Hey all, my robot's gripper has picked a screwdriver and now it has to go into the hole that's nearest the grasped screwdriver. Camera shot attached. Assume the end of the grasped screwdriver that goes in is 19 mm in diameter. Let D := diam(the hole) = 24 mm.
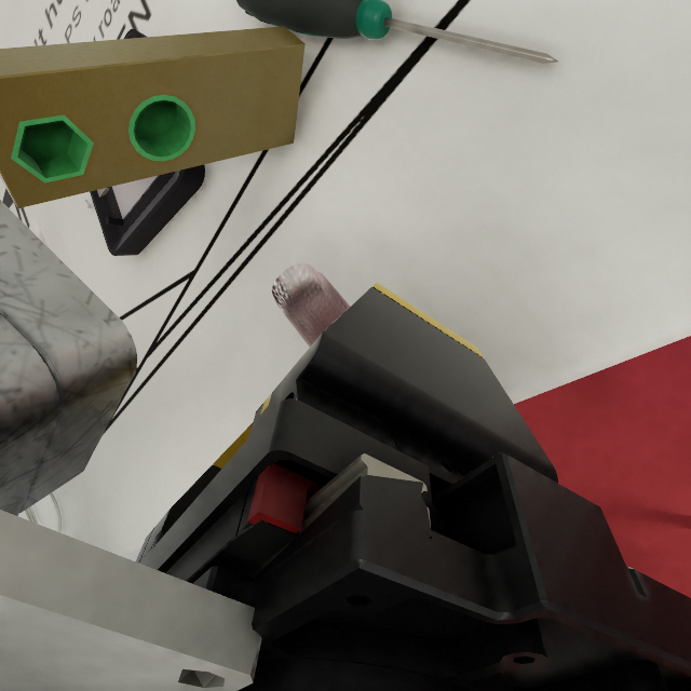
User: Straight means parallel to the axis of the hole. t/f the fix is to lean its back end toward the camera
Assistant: true
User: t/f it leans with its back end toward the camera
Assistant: false
